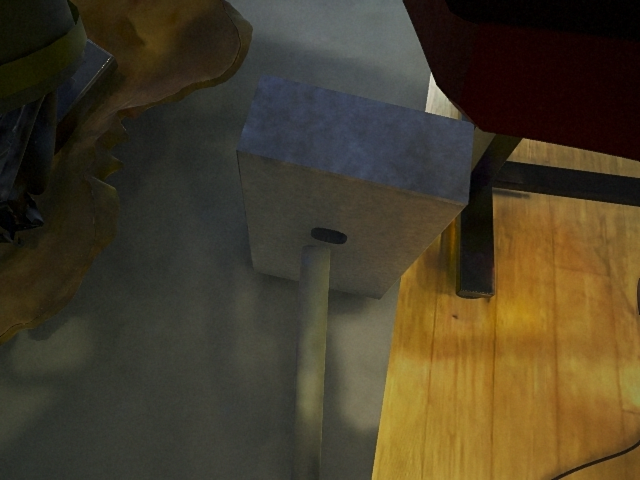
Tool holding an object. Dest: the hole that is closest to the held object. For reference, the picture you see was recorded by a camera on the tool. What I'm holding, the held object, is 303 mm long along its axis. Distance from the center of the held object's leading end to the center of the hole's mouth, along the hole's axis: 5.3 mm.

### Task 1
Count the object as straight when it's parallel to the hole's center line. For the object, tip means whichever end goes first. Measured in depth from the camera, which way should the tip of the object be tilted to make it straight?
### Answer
Away from the camera
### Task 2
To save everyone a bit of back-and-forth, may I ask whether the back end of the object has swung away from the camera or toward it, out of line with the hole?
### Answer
Away
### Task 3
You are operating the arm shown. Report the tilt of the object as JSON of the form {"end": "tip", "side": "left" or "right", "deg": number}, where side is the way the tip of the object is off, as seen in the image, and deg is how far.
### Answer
{"end": "tip", "side": "left", "deg": 10}
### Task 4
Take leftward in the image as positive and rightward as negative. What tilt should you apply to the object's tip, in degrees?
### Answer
-10°
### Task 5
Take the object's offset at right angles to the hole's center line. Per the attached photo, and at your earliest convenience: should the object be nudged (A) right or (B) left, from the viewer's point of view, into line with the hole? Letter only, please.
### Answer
A
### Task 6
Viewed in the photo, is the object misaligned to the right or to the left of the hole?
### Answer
Left
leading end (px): (315, 247)
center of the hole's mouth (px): (328, 236)
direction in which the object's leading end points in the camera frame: [0.05, -0.98, 0.20]
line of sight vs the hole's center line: 66°
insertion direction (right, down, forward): [0.20, -0.90, 0.39]
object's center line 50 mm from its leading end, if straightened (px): (283, 389)
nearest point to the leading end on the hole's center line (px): (325, 249)
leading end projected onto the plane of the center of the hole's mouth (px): (318, 234)
